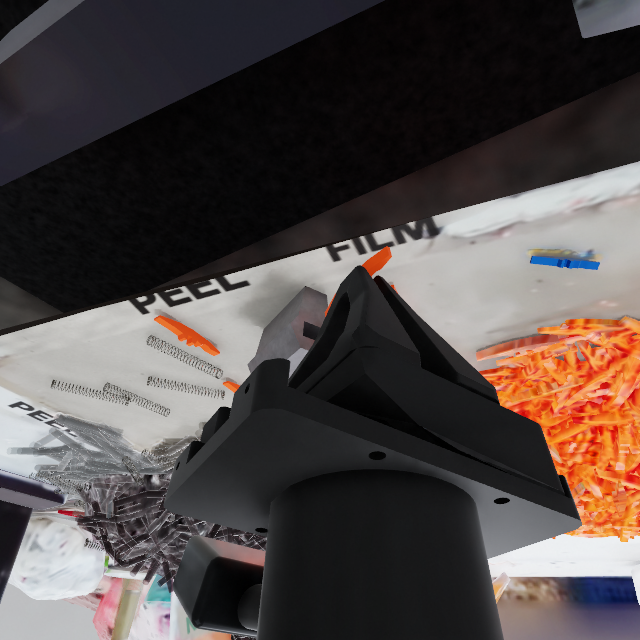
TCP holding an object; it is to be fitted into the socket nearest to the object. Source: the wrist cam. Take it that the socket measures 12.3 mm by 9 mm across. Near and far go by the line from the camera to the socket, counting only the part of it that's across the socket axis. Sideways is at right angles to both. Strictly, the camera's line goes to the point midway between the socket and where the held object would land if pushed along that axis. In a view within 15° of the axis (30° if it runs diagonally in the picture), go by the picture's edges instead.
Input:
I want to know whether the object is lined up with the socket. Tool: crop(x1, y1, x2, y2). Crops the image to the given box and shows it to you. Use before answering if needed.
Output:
crop(250, 280, 350, 380)
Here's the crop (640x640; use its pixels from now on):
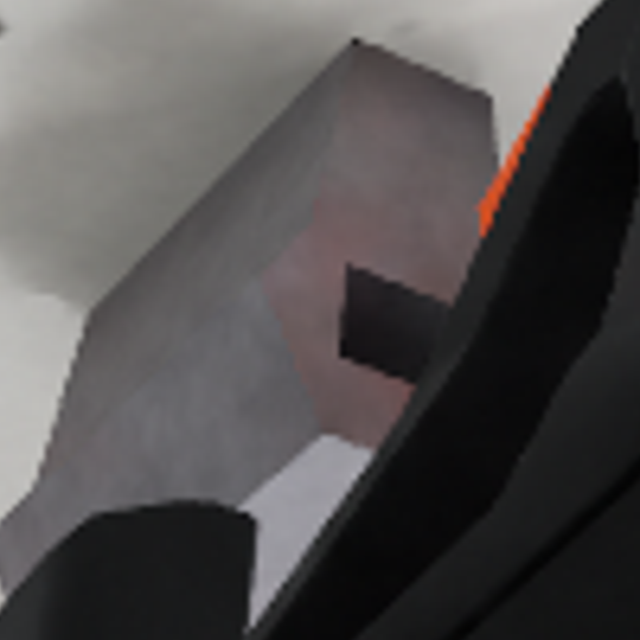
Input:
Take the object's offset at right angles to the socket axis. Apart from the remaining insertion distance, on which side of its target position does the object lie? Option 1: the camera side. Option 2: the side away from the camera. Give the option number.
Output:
1
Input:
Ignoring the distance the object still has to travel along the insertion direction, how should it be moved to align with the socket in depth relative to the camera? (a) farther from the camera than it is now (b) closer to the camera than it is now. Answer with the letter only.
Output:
a
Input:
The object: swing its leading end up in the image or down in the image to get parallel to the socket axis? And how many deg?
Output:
3° up
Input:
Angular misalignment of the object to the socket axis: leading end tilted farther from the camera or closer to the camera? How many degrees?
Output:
5° closer
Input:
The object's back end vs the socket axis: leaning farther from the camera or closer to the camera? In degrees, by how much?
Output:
5° farther
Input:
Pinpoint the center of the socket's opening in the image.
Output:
x=408, y=334
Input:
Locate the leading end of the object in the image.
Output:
x=488, y=239
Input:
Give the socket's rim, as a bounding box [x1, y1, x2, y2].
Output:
[338, 262, 476, 407]
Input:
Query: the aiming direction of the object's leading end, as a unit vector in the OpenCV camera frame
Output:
[-0.54, 0.55, 0.64]
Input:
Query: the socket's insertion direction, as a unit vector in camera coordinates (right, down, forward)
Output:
[-0.53, 0.47, 0.70]
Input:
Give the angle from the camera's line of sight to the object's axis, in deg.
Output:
51
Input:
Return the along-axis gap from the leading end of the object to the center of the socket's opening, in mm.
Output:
17.8
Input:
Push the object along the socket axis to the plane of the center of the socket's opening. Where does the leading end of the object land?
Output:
x=365, y=347
